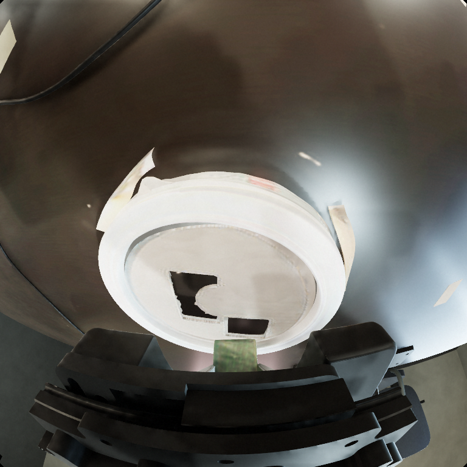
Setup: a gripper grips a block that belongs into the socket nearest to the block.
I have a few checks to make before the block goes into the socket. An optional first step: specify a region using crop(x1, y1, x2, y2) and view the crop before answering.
crop(160, 280, 300, 420)
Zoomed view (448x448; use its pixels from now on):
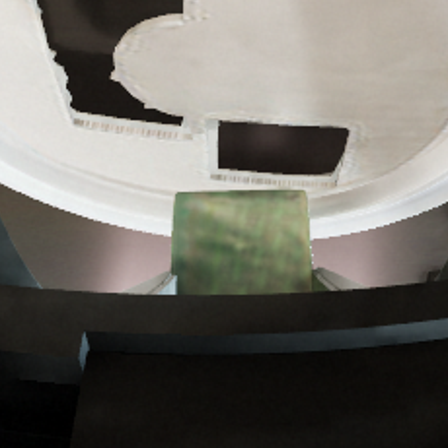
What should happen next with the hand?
Swing the block's tail end 6° left and 5° to the near side, pivoting on its leading end. Shift the block 0.0074 m right and 0.0117 m to the far side. Then guide it straight in.
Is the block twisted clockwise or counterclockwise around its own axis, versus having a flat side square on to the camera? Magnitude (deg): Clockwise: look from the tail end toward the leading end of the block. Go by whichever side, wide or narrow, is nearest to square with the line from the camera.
1° counterclockwise
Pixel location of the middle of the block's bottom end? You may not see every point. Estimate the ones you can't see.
(242, 209)
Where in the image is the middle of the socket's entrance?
(276, 156)
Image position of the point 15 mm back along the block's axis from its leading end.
(242, 268)
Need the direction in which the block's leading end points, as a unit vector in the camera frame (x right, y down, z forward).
[-0.01, -0.67, 0.74]
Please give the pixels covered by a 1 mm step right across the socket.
3.8
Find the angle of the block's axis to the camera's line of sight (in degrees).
70
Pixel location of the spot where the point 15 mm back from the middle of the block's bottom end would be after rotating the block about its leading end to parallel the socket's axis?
(236, 266)
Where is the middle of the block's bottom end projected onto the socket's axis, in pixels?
(270, 230)
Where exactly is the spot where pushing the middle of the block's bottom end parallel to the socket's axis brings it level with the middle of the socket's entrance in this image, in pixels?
(249, 133)
